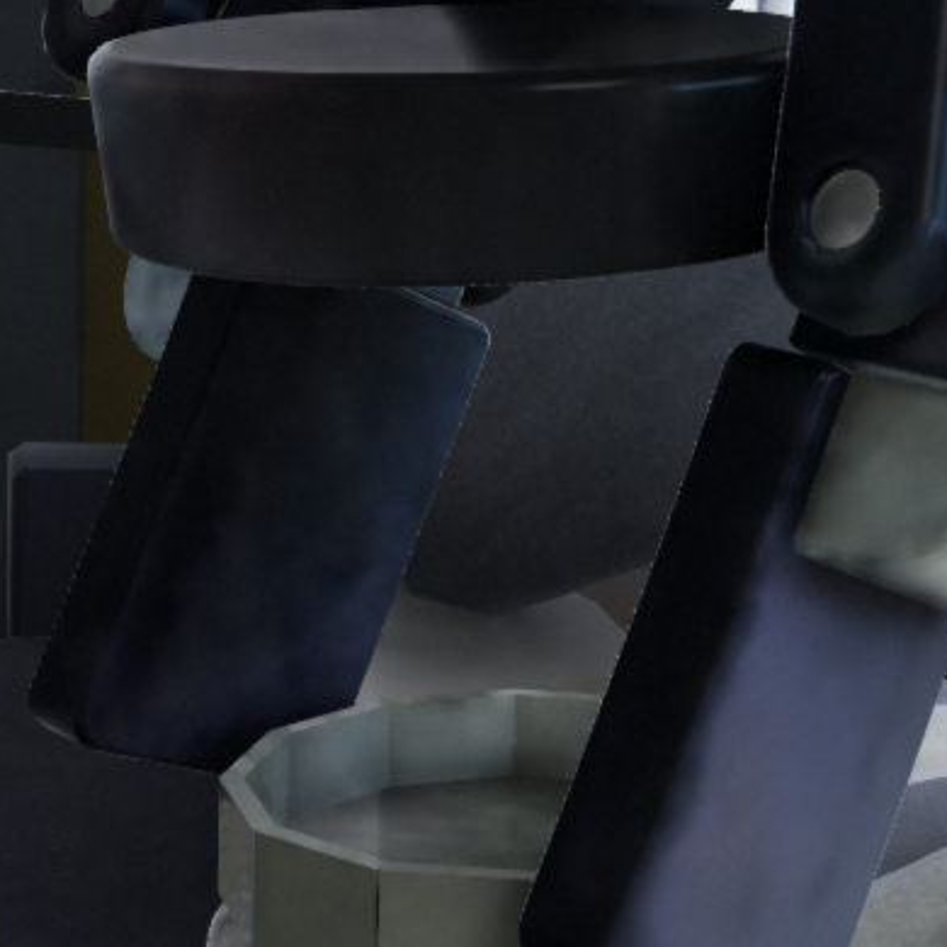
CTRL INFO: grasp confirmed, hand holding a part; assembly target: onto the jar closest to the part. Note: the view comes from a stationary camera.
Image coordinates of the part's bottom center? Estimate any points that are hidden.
x=499, y=213
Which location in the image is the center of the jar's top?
x=530, y=772
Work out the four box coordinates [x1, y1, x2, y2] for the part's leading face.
[113, 157, 854, 290]
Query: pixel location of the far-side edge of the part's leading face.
x=501, y=158
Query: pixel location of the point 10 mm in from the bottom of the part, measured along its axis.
x=485, y=50
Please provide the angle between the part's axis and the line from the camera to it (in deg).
80.0°
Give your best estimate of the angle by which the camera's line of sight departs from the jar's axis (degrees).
71.1°
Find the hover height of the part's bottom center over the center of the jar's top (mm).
37.1 mm
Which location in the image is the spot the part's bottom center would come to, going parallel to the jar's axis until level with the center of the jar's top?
x=480, y=776
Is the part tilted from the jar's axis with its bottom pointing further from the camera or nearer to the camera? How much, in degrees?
further, 6.0°
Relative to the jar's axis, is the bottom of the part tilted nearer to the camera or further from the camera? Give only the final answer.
further
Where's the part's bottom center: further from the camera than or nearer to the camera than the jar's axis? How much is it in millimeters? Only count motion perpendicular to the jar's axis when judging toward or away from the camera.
nearer, 0.8 mm
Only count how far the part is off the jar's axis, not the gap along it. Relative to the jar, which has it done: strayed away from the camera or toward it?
toward
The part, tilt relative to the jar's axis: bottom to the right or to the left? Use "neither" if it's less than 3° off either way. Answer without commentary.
right
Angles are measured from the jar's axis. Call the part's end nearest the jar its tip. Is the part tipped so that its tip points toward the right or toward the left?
Its tip points toward the right.
